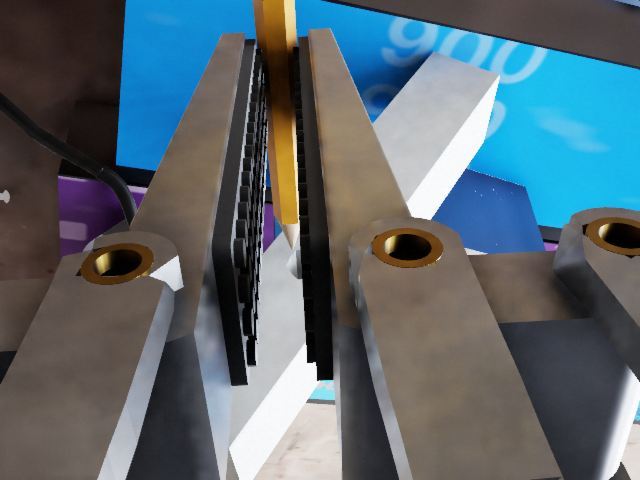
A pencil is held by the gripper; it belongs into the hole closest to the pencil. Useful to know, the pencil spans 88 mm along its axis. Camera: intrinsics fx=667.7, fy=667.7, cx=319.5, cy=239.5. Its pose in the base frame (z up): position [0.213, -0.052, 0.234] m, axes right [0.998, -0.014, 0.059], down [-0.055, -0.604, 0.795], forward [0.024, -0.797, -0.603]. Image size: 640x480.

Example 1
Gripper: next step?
Tilt the pencil's tail end 7 deg toward the camera, pivoting on its leading end. Shift the pencil 3 mm right and 4 mm toward the camera. Then push it straight in.
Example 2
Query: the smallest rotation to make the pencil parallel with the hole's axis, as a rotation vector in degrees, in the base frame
[7, 0, 0]
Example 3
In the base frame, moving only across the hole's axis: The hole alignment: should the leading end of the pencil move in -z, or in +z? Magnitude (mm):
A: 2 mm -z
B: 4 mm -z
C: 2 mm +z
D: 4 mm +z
D
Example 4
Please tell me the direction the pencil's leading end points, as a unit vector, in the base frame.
[0.00, -0.99, 0.12]
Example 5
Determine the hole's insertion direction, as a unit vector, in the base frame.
[0.00, -1.00, 0.00]
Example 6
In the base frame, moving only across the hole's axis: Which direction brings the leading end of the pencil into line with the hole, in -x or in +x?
+x
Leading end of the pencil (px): (292, 248)
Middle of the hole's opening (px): (306, 264)
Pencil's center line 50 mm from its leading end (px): (279, 76)
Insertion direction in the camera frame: [0.01, 0.60, 0.80]
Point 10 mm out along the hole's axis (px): (305, 240)
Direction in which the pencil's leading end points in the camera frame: [0.02, 0.69, 0.72]
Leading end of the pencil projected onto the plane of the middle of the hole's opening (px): (292, 253)
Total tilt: 7 deg
